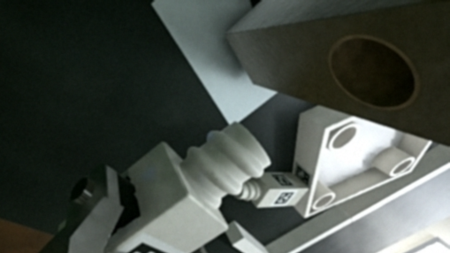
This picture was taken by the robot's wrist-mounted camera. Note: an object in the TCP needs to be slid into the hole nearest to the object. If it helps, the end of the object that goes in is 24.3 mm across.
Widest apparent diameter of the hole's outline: 90 px
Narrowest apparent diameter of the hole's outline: 60 px
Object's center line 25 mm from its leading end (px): (196, 182)
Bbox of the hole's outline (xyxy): [331, 38, 414, 107]
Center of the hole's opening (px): (366, 74)

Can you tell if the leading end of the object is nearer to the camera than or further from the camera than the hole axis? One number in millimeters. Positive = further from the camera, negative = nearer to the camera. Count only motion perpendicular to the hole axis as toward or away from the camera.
-2.5
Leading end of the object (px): (251, 142)

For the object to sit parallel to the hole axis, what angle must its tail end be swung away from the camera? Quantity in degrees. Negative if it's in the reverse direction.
1

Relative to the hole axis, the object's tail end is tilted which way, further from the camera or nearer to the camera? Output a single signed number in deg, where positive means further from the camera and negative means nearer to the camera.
-1
